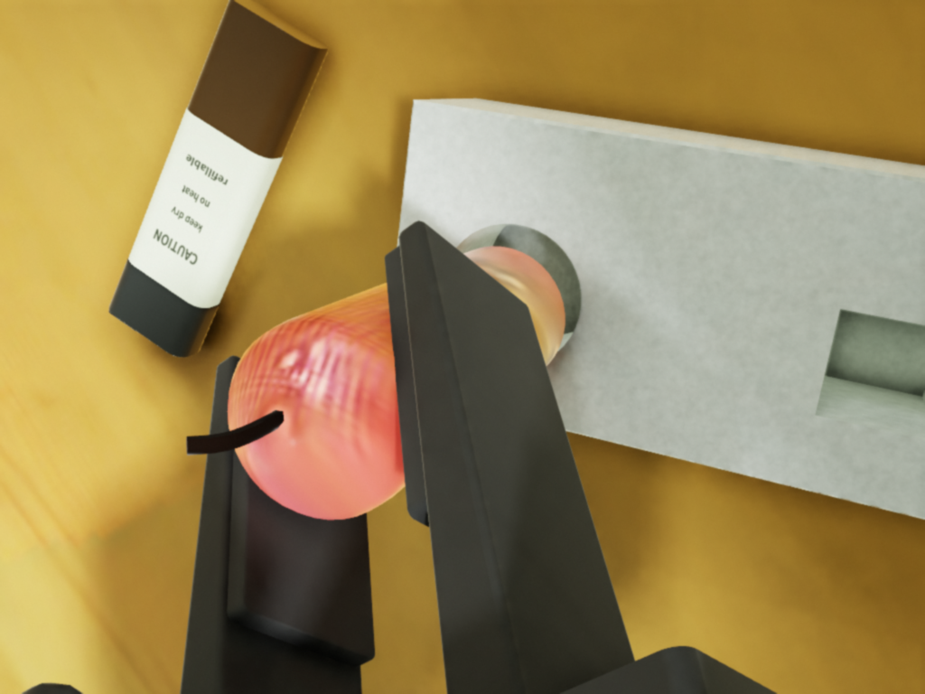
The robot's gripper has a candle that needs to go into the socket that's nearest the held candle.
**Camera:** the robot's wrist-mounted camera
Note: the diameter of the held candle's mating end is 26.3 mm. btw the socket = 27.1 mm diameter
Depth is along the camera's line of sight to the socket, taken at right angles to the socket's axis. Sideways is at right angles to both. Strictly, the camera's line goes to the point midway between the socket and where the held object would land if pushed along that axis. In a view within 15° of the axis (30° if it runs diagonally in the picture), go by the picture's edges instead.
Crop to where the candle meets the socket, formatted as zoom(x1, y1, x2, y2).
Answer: zoom(250, 130, 670, 550)
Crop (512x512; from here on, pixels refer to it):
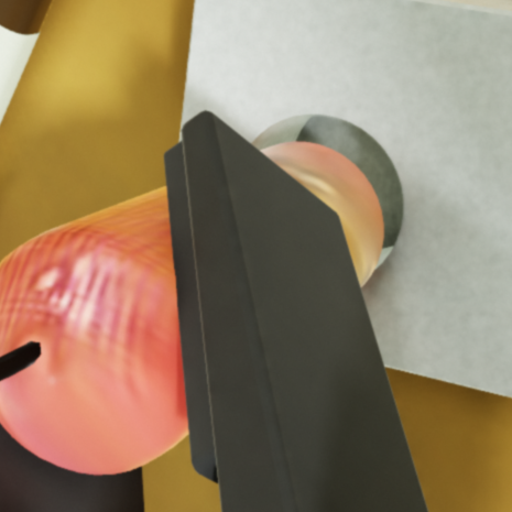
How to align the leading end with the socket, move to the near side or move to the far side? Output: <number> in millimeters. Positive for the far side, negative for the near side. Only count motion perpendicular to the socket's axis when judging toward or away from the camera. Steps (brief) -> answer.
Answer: Leading end at (303, 225), socket at (316, 202)
Gap along the axis ≈ 0.4 mm
Pushed straight in, it lands at (303, 225)
Its miss has a component of 22.4 px to the far side
Scale that way ≈ 6.13 px/mm
Offset = 22.4 / 6.13 = 3.7 mm
Final answer: -3.7
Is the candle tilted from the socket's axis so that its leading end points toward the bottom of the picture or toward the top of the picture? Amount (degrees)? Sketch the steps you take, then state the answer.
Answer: Leading end at (303, 225)
50 mm back along its center line: (163, 303)
If it were straight, that would be at (168, 310)
The difference has a component of 8.3 px toward the top of the picture
At about 8.58 px/mm, that's 8.3 / 8.58 = 1.0 mm
Its rear end leans asin(1.0 / 50) = 1° that way, so its leading end points toward the bottom of the picture
Final answer: down, 1 degree
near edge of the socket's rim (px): (389, 157)
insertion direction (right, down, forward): [0.35, -0.23, 0.91]
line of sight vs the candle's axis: 22 degrees
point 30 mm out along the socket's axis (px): (246, 244)
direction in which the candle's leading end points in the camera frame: [0.36, -0.21, 0.91]
